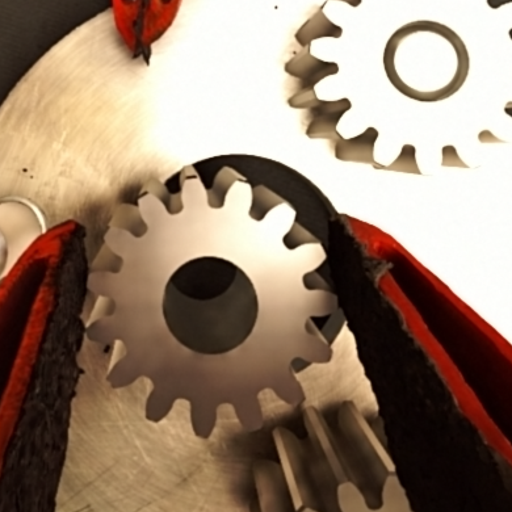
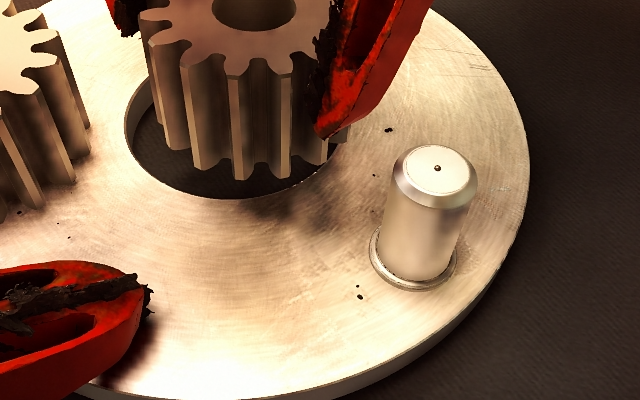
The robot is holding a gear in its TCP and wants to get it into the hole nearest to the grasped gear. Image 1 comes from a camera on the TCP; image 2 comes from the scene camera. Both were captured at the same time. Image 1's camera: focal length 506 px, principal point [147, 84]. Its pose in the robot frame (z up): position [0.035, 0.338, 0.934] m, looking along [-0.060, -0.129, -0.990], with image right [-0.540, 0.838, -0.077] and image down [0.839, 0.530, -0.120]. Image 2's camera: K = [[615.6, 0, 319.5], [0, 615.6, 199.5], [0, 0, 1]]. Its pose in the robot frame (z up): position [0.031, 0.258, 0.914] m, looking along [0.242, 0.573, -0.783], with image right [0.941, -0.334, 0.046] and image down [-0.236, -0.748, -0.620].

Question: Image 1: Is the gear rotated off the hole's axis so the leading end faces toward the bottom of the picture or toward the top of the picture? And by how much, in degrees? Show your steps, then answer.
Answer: Leading end at [201, 263]
20 mm back along its center line: [207, 294]
If it were straight, that would be at [204, 289]
The difference has a component of 4.8 px toward the bottom of the picture
At about 5.94 px/mm, that's 4.8 / 5.94 = 0.8 mm
Its back end leans asin(0.8 / 20) = 2° that way, so its leading end points toward the top of the picture
Answer: Up, 2°

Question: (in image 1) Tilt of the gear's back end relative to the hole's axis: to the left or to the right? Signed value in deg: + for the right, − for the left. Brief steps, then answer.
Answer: Leading end at [201, 263]
20 mm back along its center line: [207, 294]
If it were straight, that would be at [204, 289]
The difference has a component of 2.8 px to the right
At about 5.73 px/mm, that's 2.8 / 5.73 = 0.5 mm
Its back end leans asin(0.5 / 20) = 1° that way, so its leading end points to the left
Answer: 1

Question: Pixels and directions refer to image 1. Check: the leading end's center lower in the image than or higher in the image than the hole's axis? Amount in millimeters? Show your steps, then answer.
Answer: Leading end at [201, 263], hole at [240, 265]
Gap along the axis ≈ 8.3 mm
Pushed straight in, it lands at [200, 254]
Its miss has a component of 10.2 px toward the top of the picture
Scale that way ≈ 4.5 px/mm
Offset = 10.2 / 4.5 = 2.3 mm
Answer: Higher, 2.3 mm
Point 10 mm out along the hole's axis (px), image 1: [245, 277]
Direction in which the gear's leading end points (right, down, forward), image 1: [0.05, 0.08, 1.00]
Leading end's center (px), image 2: [257, 110]
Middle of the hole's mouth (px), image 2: [236, 114]
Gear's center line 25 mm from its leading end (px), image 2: [254, 8]
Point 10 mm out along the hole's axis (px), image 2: [233, 81]
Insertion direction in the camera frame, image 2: [-0.05, 0.62, 0.78]
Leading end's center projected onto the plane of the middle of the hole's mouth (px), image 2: [258, 137]

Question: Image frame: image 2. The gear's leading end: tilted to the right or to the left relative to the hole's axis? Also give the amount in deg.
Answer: Left, 1°
